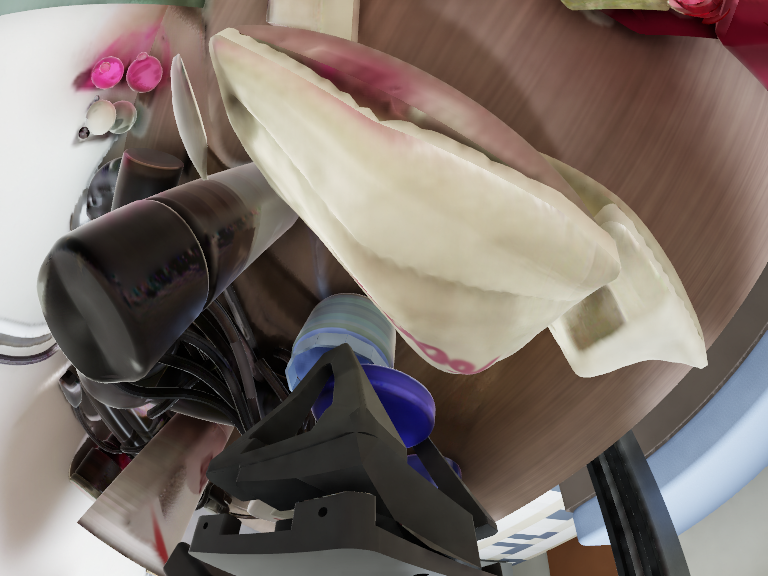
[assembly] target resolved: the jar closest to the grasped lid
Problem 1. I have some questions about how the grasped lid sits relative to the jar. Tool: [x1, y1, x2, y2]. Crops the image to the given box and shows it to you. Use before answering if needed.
[180, 280, 470, 570]
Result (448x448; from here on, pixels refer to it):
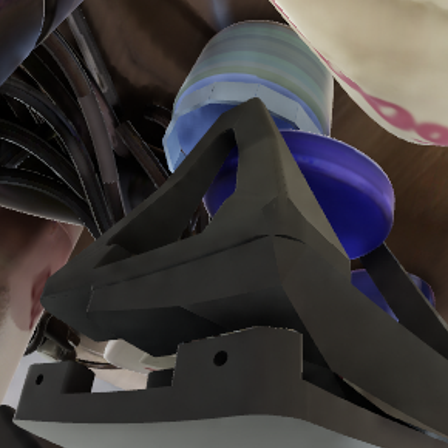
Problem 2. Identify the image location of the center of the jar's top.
[239, 162]
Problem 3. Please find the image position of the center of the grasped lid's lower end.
[302, 188]
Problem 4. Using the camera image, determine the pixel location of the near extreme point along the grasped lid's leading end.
[320, 129]
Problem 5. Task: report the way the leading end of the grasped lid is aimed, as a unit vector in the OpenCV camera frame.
[0.14, -0.55, 0.82]
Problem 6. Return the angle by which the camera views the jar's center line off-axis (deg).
46°
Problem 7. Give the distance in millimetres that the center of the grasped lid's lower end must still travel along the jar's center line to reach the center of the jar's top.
6.7 mm
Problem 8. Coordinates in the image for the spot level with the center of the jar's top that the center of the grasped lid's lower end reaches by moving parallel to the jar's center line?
[304, 173]
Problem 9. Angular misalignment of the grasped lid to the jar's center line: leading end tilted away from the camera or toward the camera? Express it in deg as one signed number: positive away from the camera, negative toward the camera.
-7
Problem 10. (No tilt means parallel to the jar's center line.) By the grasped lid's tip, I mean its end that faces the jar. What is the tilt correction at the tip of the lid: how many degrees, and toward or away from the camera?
7° away from the camera
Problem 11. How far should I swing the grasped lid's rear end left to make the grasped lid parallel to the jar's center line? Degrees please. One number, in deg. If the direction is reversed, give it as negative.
-1
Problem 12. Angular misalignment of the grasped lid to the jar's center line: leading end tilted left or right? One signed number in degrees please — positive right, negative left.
1
